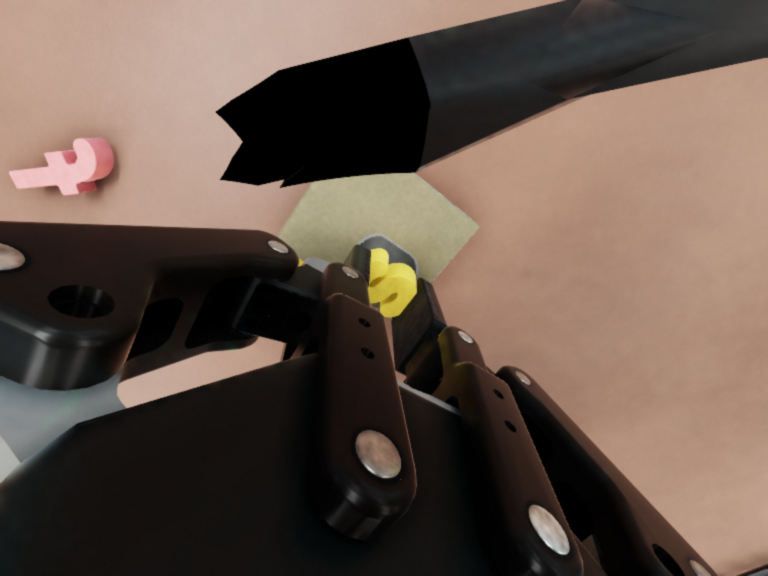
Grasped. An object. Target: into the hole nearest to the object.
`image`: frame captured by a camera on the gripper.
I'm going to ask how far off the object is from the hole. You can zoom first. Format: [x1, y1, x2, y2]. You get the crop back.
[320, 220, 450, 350]
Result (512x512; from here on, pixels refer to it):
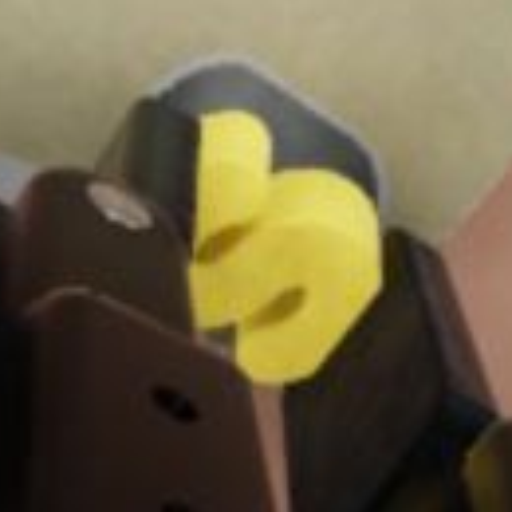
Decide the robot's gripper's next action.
Swing the object's rear end 5° right and 7° towards the camera, pivoting on its leading end. Shift the object 2.7 mm towards the camera. Then slide it straight in.
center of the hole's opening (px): [250, 188]
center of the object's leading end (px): [254, 222]
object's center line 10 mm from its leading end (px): [250, 274]
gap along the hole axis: 2.6 mm
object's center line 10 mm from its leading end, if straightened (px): [259, 262]
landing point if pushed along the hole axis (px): [253, 212]
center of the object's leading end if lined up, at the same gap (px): [251, 198]
